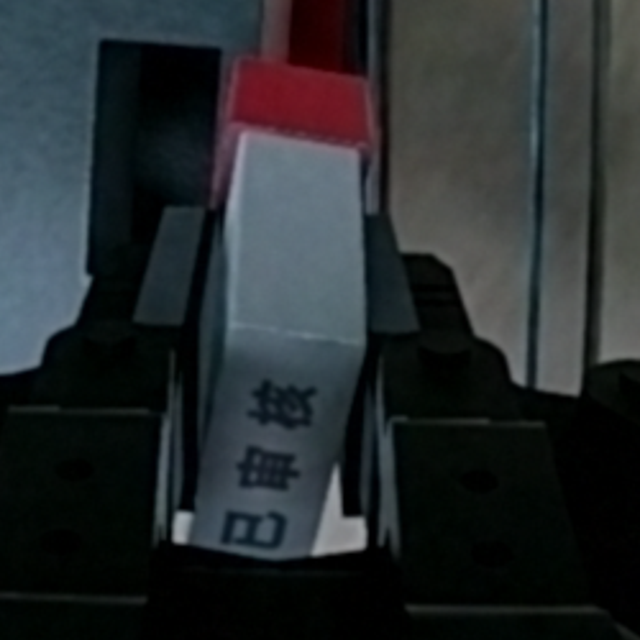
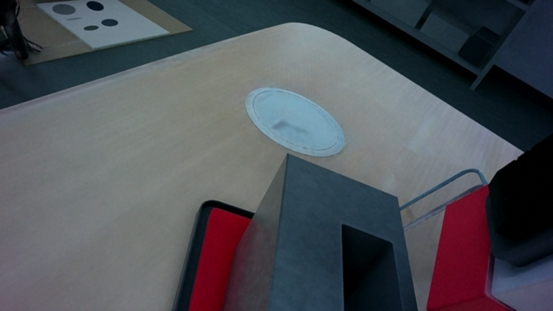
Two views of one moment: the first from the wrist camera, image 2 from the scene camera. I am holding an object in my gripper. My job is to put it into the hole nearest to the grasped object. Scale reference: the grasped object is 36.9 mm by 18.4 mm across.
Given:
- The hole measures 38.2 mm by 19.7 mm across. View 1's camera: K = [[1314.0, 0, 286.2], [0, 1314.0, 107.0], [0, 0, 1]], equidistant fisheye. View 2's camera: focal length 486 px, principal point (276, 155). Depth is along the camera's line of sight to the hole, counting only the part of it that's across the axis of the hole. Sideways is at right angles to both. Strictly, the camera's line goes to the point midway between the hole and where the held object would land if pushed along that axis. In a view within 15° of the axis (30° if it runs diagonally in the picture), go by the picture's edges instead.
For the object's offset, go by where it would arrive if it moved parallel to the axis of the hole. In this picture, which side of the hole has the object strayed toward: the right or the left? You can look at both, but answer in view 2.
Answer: It has strayed toward the right.
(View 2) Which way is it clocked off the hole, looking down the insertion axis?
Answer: Clockwise
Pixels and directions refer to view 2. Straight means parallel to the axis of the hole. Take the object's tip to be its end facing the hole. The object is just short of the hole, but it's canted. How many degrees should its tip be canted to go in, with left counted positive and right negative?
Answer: -16.7°
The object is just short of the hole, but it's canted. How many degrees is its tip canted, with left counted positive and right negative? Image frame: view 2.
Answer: +16.7°
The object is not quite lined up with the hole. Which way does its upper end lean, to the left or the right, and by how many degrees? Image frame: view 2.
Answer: To the right, 16.7°
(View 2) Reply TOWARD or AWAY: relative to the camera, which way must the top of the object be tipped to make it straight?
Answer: AWAY
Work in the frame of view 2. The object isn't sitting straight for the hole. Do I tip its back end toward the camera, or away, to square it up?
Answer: Away
